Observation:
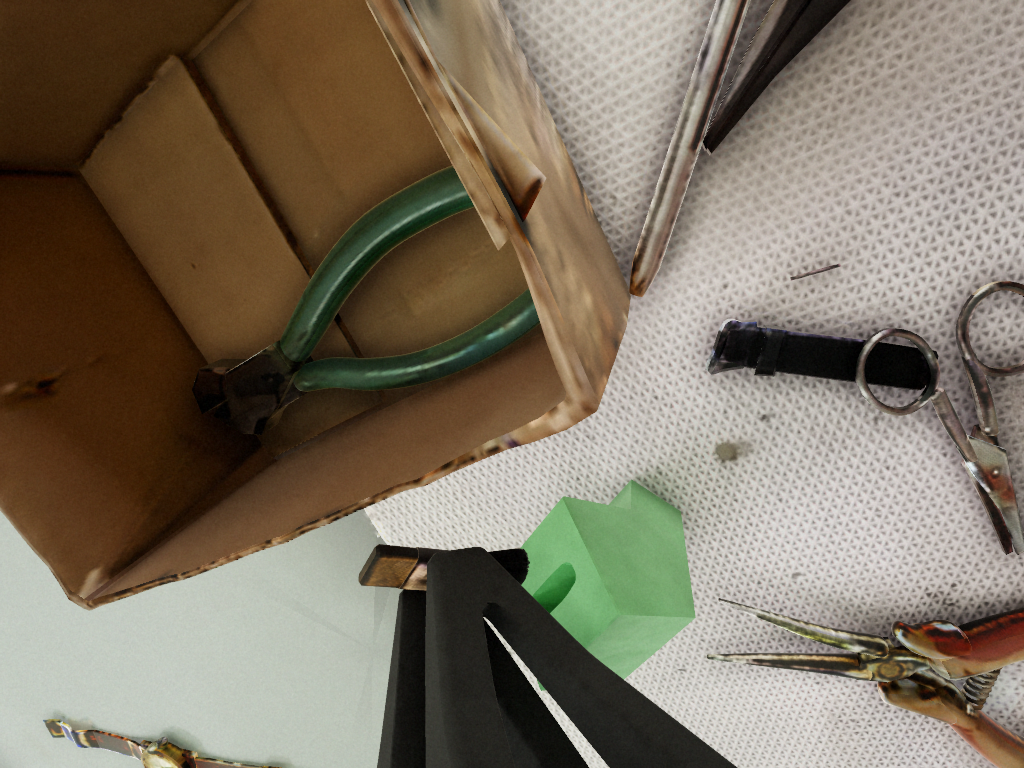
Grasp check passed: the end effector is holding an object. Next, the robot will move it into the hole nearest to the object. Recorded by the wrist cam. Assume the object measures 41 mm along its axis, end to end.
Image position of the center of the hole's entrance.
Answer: [551, 593]

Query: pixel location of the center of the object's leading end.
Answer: [521, 577]

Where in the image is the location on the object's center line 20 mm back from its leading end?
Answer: [452, 572]

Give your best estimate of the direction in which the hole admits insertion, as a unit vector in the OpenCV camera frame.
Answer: [0.81, 0.27, 0.53]

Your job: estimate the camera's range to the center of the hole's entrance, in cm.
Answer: 15.5 cm

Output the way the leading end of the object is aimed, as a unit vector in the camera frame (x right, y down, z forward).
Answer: [0.84, 0.25, 0.49]

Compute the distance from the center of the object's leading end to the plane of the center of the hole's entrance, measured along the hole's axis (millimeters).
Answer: 16.3

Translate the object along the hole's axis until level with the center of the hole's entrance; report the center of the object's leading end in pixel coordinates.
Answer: [568, 581]

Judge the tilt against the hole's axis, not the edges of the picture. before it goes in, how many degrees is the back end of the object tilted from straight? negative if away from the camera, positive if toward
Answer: -3°

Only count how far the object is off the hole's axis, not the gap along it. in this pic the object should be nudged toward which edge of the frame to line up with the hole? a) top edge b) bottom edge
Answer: b

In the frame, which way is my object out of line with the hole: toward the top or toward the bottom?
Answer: top

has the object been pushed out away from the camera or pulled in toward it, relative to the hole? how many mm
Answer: pulled in toward the camera, 7.0 mm

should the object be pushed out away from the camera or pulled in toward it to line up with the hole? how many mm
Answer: pushed out away from the camera, 7.0 mm
